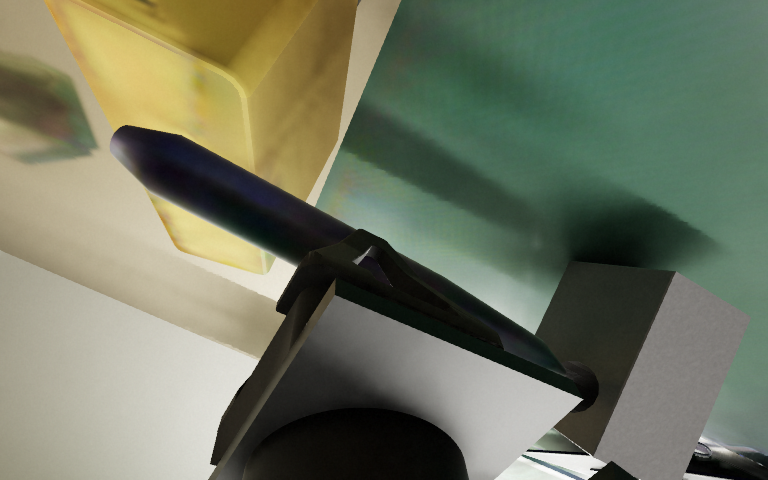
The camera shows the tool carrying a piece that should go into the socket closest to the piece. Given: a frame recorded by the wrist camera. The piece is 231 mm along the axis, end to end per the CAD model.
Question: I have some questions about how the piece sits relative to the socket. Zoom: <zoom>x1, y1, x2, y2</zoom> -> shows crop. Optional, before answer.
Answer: <zoom>510, 310, 650, 450</zoom>
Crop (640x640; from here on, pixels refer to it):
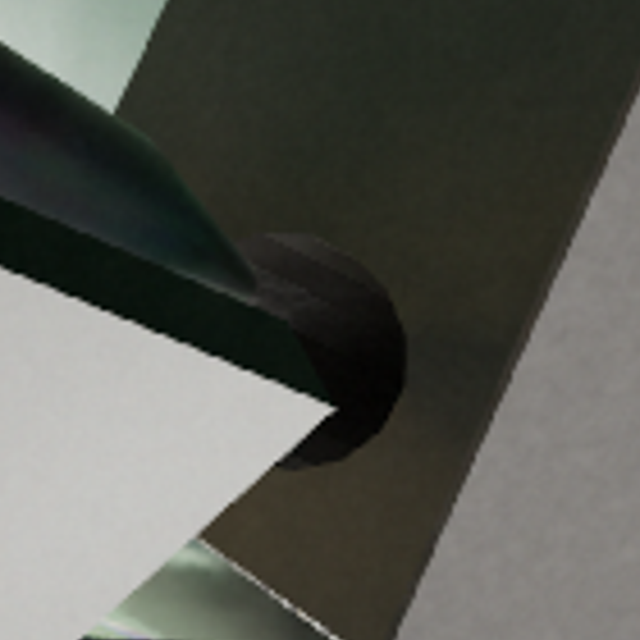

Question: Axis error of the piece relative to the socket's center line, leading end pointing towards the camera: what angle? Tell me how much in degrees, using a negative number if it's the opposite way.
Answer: +1

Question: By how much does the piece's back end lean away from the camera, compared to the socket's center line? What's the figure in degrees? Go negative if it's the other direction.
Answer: +1

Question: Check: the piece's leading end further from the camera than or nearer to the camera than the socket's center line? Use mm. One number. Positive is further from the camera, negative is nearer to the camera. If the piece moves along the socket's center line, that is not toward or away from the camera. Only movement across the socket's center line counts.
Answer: +2.1

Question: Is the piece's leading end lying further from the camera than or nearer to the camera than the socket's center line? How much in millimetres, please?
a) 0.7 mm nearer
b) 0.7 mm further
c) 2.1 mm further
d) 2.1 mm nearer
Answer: c

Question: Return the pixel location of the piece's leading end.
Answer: x=234, y=280

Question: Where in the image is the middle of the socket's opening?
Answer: x=276, y=346

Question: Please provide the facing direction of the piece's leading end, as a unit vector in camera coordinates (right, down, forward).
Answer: [0.87, 0.47, 0.18]

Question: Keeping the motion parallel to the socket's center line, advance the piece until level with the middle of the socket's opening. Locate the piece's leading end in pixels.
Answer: x=280, y=304

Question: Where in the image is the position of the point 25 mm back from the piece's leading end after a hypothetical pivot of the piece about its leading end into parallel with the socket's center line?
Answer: x=54, y=188

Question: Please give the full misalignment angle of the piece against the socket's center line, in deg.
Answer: 1 degree
